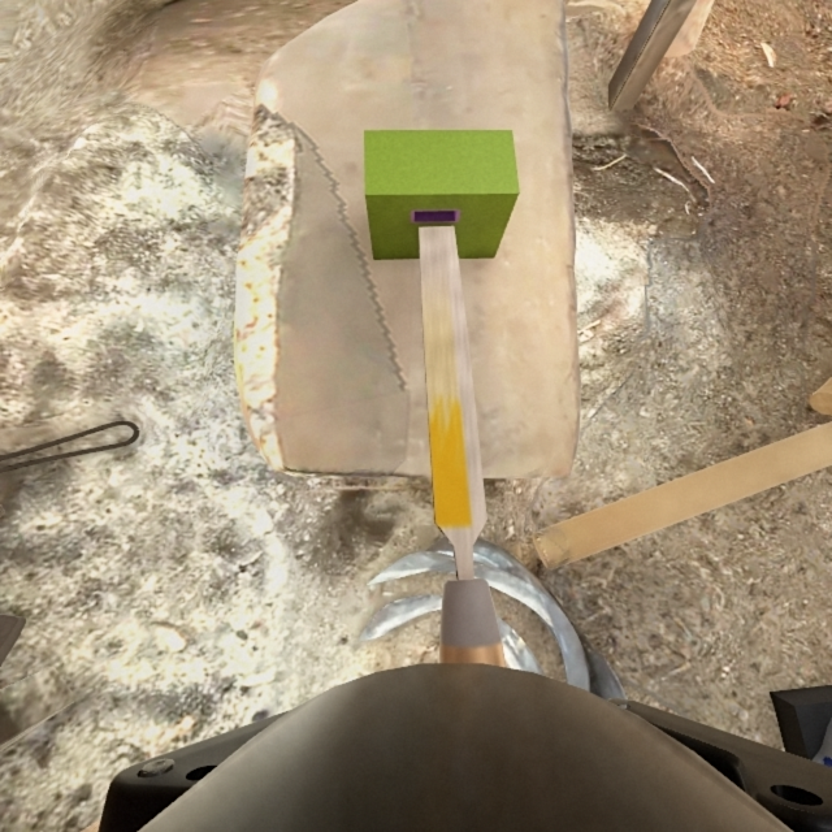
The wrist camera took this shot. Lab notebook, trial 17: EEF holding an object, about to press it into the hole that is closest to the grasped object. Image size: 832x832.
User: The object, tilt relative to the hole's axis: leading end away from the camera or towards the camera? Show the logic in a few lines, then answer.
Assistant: If it were straight, the object would be seen about 51° from end-on
It's seen about 42° from end-on
Its tail end leans 51 - 42 = 9° towards the camera, so its leading end points away from the camera
=> away
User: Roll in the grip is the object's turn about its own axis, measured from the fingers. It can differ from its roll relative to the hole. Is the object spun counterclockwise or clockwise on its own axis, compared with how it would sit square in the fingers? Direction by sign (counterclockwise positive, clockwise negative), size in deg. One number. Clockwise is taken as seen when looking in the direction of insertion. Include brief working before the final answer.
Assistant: Across its leading end, its midline runs from (418, 230) to (453, 229)
Square in the fingers, that would run from (418, 232) to (453, 226)
So it's rolled about 8° clockwise
=> -8
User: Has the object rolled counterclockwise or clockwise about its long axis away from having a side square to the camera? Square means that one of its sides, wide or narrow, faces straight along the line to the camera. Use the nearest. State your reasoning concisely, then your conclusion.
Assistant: Across its leading end, its midline runs from (418, 230) to (453, 229)
Square to the camera, that would run from (418, 231) to (453, 227)
So it's rolled about 7° clockwise
=> clockwise
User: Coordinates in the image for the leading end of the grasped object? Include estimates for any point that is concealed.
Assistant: (436, 229)
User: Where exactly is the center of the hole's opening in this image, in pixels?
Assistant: (435, 216)
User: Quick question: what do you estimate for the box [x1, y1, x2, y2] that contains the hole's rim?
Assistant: [414, 210, 457, 221]
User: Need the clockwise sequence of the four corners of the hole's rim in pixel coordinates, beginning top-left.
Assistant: (414, 211), (457, 210), (455, 221), (414, 221)
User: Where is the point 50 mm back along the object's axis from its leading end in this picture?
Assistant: (441, 297)
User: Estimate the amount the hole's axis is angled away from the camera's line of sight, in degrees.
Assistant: 50°
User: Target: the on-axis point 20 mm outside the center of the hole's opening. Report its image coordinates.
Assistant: (437, 245)
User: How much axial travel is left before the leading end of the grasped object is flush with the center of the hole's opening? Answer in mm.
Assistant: 11.3 mm
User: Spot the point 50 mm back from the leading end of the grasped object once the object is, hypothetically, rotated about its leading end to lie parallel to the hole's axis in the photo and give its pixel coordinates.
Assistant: (440, 306)
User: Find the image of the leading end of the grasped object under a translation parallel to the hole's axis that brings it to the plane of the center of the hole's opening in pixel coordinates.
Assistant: (435, 213)
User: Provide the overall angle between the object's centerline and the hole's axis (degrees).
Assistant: 10°
